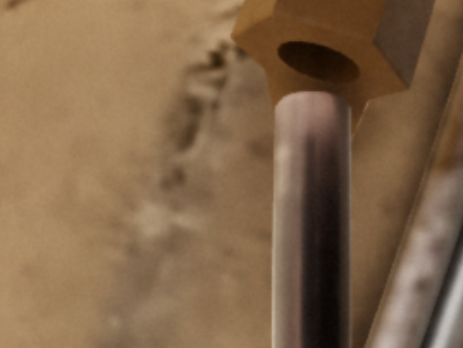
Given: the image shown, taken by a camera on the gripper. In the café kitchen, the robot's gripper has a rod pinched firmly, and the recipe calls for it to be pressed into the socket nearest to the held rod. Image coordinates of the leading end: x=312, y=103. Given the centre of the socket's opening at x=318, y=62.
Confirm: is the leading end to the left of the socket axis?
No
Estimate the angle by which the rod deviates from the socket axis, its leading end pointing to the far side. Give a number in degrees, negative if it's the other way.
3
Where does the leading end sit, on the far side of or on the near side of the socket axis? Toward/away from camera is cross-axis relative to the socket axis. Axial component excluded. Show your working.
Leading end at x=312, y=103, socket at x=318, y=62
Gap along the axis ≈ 3.4 mm
Pushed straight in, it lands at x=318, y=85
Its miss has a component of 21.0 px to the far side
Scale that way ≈ 2.32 px/mm
Offset = 21.0 / 2.32 = 9.1 mm
So: Far side
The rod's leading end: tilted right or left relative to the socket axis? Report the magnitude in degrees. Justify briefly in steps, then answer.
Leading end at x=312, y=103
30 mm back along its center line: x=311, y=284
If it were straight, that would be at x=256, y=276
The difference has a component of 54.6 px right
At about 6.39 px/mm, that's 54.6 / 6.39 = 8.5 mm
Its tail end leans asin(8.5 / 30) = 16° that way, so its leading end points left
So: Left, 16 degrees
